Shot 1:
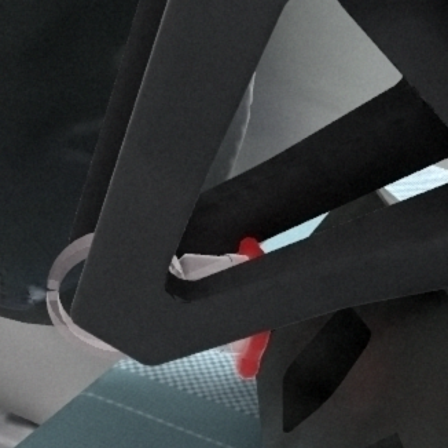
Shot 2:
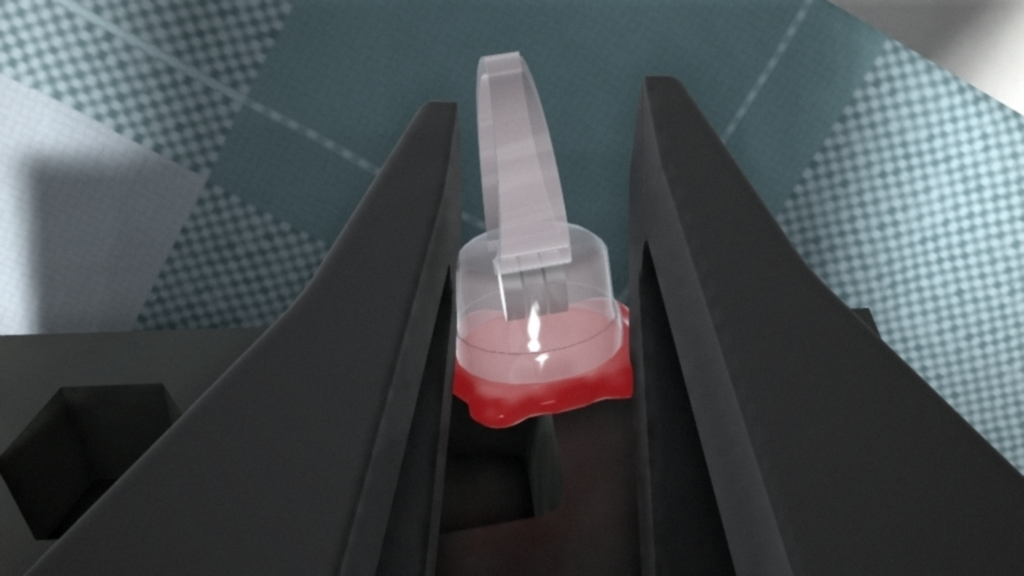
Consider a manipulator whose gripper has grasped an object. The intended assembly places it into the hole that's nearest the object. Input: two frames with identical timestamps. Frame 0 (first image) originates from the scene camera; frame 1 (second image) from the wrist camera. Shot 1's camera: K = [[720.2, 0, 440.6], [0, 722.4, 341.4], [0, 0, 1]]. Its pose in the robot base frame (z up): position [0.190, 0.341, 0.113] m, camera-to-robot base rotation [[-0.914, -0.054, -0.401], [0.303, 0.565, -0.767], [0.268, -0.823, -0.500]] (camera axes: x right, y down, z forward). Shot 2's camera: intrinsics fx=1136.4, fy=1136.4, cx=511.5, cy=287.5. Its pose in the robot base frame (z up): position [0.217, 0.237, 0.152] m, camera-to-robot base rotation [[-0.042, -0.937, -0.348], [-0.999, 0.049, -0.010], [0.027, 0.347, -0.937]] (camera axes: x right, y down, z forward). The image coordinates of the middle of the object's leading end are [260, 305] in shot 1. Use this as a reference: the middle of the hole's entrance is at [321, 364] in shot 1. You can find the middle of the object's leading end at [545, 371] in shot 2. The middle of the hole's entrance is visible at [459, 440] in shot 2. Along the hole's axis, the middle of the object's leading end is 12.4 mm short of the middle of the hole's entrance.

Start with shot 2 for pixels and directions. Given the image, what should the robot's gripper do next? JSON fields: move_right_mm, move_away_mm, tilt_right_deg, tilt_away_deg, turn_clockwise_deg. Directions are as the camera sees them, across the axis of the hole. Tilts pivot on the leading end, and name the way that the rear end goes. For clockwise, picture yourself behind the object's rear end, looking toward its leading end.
{"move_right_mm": -7.7, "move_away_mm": -1.7, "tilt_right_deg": 15, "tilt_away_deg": -25, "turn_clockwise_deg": 0}

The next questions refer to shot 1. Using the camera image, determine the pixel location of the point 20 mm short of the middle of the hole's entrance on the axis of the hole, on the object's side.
[222, 300]

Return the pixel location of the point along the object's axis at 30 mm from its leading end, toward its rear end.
[62, 290]

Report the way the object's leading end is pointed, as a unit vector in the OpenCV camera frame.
[0.87, 0.05, 0.49]

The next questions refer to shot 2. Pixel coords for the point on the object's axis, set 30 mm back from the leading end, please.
[508, 78]

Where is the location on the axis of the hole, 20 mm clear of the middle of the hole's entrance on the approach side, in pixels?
[472, 325]

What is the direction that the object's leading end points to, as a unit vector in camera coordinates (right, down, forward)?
[0.12, 0.91, 0.40]

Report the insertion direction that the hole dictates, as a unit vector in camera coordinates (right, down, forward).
[-0.10, 0.65, 0.76]

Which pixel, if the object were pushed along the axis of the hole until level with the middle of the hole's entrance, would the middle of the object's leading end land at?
[531, 438]

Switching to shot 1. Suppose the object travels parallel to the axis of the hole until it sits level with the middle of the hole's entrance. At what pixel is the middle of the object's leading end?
[316, 343]

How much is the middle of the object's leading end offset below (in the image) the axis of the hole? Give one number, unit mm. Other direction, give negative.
-2.7

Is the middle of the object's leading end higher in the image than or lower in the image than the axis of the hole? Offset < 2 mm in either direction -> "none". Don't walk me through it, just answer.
Higher
